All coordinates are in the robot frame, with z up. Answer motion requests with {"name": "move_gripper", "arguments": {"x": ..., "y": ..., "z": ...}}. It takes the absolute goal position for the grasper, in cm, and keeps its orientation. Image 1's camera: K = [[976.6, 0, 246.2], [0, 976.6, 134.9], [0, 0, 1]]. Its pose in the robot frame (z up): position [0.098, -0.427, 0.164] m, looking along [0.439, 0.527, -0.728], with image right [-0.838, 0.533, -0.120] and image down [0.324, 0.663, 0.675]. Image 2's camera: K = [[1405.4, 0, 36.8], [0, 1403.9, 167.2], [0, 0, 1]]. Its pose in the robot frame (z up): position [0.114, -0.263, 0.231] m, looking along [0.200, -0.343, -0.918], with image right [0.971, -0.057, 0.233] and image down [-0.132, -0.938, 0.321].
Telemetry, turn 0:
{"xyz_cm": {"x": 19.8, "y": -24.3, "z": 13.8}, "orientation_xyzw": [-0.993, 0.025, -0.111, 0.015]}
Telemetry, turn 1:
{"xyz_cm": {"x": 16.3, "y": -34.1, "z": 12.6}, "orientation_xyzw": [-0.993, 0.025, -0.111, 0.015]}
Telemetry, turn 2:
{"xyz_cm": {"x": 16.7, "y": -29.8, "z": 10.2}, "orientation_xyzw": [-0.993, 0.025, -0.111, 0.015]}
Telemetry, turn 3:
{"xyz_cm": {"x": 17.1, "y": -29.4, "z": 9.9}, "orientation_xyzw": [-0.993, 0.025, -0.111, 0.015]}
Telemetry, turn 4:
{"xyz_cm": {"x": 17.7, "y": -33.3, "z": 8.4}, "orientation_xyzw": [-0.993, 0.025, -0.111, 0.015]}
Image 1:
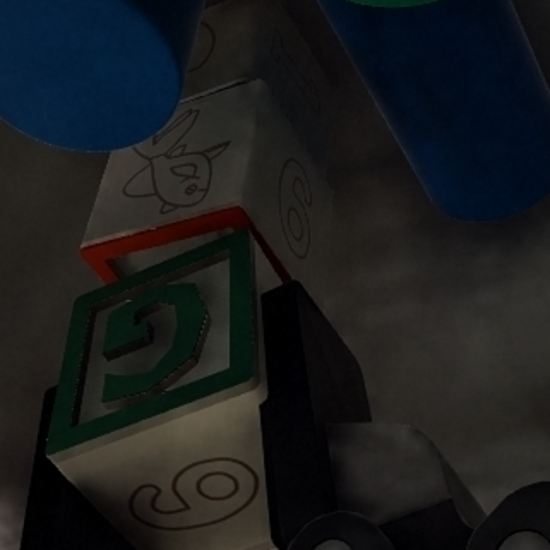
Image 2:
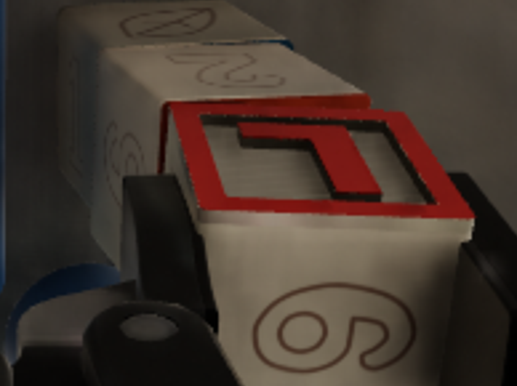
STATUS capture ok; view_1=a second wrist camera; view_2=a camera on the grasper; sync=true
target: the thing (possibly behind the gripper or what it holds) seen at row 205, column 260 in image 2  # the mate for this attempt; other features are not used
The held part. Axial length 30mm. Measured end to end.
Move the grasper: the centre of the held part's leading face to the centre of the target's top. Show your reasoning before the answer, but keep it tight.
Now at {"x": 17.7, "y": -33.3, "z": 8.4}
Move by {"x": 0.1, "y": -0.2, "z": -0.7}
x: 17.7 + 0.1 = 17.8
y: -33.3 - 0.2 = -33.5
z: 8.4 - 0.7 = 7.7
Final answer: {"name": "move_gripper", "arguments": {"x": 17.8, "y": -33.5, "z": 7.7}}

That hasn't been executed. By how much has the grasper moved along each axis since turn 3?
{"x": 0.6, "y": -3.9, "z": -1.5}
